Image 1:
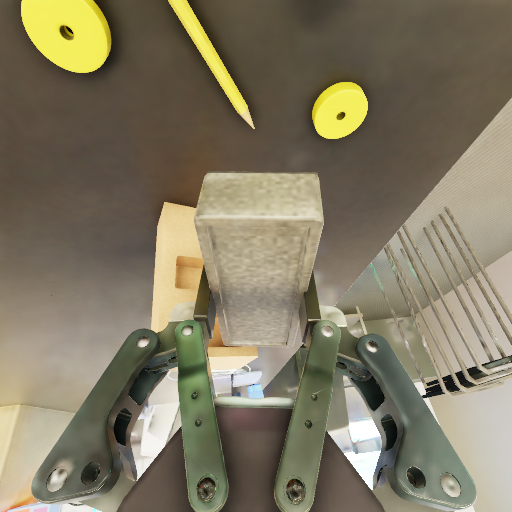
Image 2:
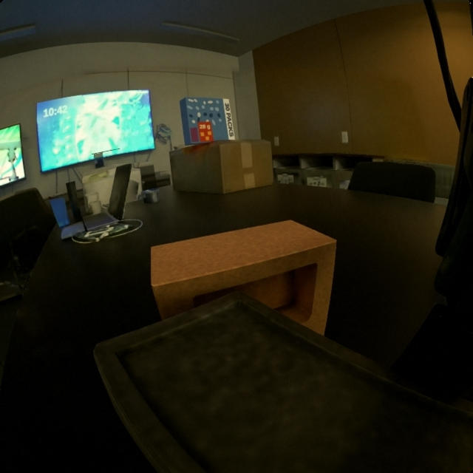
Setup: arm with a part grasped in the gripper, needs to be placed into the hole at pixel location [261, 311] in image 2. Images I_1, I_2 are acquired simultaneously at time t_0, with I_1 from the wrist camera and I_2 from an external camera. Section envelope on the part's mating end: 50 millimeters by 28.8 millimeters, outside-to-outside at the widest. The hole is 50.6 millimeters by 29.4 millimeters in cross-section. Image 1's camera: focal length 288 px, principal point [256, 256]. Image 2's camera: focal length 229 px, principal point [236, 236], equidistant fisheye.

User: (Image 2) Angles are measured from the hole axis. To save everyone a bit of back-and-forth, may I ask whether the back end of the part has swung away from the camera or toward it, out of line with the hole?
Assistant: Away

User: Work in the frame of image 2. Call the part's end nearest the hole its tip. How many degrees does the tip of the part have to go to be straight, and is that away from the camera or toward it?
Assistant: 11°, away from the camera

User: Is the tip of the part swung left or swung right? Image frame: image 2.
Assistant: It's swung left.

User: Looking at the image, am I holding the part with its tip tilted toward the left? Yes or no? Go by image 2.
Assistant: Yes

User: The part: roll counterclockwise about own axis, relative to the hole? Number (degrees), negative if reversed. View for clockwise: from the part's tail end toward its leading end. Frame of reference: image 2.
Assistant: -10

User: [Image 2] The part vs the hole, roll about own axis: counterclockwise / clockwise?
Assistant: Clockwise

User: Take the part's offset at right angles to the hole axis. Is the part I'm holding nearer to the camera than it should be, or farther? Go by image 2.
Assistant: It's nearer than it should be.

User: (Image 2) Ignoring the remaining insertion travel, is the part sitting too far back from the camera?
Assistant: No.

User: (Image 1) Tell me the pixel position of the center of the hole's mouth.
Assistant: [209, 327]

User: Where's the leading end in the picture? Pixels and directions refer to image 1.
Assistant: [259, 328]

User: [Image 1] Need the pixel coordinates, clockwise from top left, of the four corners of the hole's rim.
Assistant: [174, 306], [239, 309], [243, 347], [174, 347]

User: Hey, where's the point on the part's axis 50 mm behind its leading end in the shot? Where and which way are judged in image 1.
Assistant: [259, 295]

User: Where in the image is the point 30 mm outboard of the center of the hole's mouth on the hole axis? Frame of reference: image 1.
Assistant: [223, 310]

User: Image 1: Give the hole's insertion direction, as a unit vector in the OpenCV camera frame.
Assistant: [-0.43, 0.53, 0.73]

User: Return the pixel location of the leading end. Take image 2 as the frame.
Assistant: [177, 350]

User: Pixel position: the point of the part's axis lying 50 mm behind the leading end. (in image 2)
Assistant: [323, 462]

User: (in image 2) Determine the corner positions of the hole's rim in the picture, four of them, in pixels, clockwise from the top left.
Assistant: [190, 296], [317, 262], [311, 318], [204, 356]

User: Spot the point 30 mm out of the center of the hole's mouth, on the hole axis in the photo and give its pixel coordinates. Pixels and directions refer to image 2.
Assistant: [305, 365]

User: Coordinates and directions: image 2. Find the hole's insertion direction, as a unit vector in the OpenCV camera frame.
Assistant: [-0.34, -0.29, 0.89]

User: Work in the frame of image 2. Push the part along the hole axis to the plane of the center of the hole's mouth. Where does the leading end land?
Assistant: [172, 324]

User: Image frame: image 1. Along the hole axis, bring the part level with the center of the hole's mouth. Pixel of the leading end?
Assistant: [252, 334]

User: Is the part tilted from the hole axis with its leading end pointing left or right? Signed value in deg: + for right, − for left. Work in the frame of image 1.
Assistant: +26

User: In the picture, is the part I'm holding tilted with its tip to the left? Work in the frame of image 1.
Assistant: No
